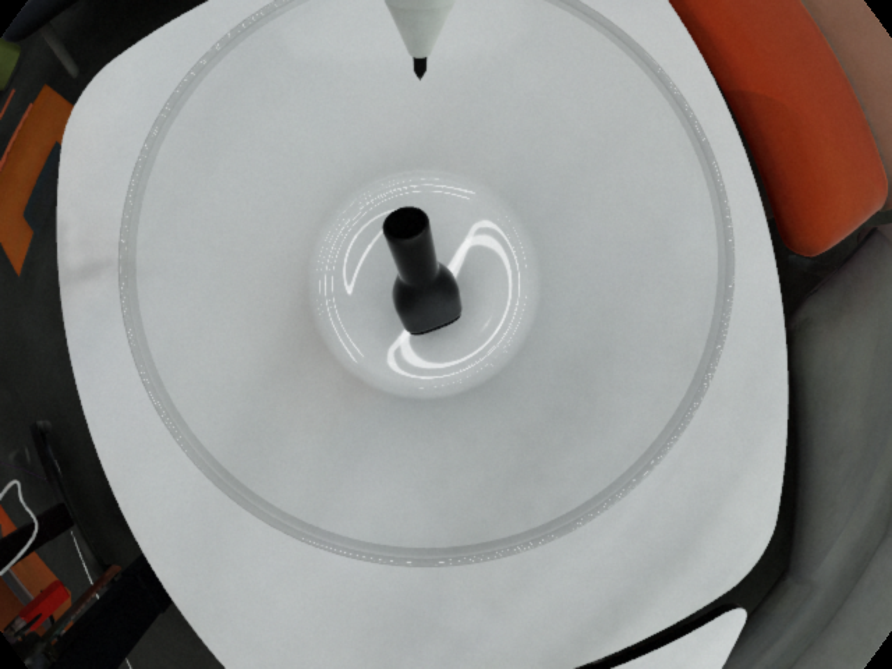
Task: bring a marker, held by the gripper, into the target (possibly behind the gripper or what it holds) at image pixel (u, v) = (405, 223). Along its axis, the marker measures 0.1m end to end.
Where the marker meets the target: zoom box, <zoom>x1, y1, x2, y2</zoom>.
<zoom>250, 0, 640, 390</zoom>
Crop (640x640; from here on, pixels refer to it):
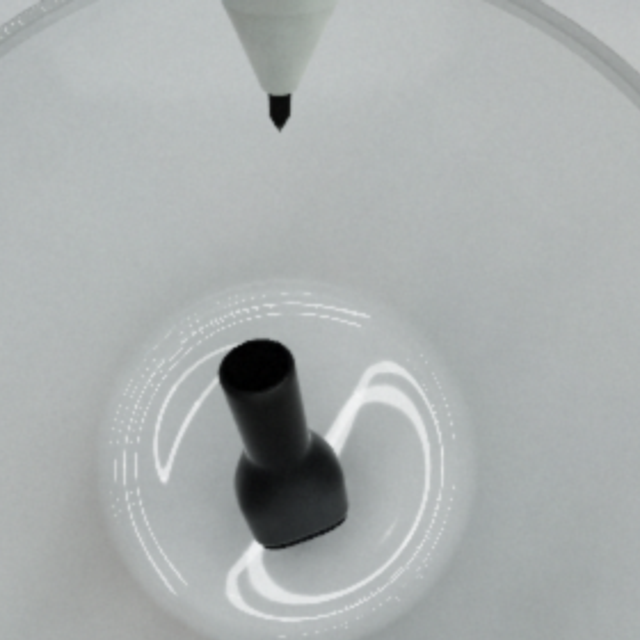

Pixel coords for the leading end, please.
[279, 132]

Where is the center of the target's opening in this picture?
[255, 365]

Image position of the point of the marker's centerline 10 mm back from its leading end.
[279, 36]

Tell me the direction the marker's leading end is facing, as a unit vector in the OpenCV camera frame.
[-0.05, 0.25, 0.97]

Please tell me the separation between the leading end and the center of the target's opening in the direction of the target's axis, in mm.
33.8 mm

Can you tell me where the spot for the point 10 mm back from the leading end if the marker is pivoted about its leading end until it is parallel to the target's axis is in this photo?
[261, 31]

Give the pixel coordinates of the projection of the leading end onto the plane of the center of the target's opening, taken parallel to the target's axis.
[321, 371]

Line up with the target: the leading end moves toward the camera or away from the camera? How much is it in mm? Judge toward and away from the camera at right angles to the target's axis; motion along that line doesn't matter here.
away, 3.6 mm

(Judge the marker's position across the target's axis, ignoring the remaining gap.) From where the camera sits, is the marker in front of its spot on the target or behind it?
in front

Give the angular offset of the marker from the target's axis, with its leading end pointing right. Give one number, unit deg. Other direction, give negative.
-7

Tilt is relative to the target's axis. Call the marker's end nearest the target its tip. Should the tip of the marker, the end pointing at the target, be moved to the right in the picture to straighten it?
Yes

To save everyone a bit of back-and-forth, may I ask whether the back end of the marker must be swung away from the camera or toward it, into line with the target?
Away
